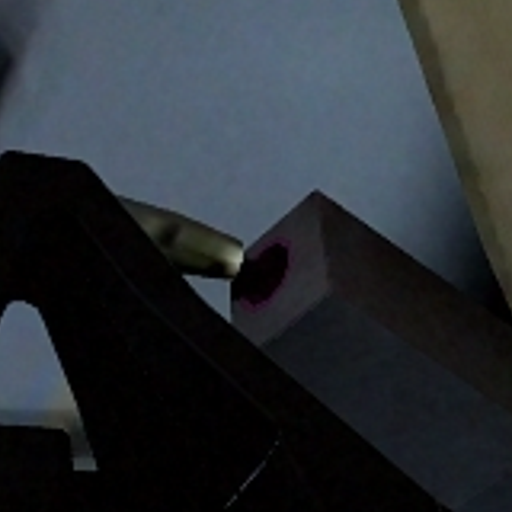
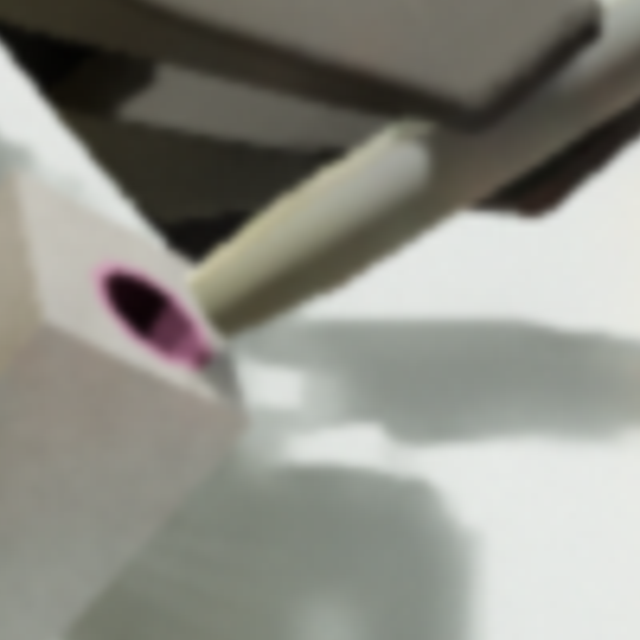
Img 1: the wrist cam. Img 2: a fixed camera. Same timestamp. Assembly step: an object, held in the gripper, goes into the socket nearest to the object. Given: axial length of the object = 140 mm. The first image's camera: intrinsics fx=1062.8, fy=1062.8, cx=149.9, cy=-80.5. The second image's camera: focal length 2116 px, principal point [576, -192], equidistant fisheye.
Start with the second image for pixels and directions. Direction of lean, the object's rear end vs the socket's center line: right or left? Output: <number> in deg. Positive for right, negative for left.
17
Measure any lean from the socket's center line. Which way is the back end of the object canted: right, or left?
It's canted right.
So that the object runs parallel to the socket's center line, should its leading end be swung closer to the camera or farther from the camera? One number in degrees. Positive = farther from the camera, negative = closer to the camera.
11
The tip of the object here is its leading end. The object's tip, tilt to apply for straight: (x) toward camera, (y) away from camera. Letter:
y
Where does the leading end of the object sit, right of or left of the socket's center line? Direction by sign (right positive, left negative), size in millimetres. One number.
3.1
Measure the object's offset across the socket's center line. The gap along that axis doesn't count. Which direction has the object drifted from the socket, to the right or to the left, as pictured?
It has drifted to the right.
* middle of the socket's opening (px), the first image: [266, 273]
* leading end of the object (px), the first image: [236, 260]
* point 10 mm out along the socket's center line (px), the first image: [217, 241]
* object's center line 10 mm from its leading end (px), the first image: [177, 243]
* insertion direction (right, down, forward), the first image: [0.78, 0.58, 0.24]
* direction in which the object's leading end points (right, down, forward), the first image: [0.95, 0.31, 0.11]
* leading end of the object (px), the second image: [207, 307]
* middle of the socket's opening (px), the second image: [152, 315]
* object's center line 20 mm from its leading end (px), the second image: [407, 181]
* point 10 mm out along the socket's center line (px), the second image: [223, 232]
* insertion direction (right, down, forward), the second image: [-0.64, 0.76, 0.12]
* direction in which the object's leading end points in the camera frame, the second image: [-0.84, 0.54, -0.08]
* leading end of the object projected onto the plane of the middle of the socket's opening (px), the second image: [179, 340]
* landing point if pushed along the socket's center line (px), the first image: [255, 273]
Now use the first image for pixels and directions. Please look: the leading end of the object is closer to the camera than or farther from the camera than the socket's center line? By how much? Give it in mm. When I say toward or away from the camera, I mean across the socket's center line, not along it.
3.0 mm farther
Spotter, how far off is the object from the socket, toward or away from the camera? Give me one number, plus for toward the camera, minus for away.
-3.0 mm
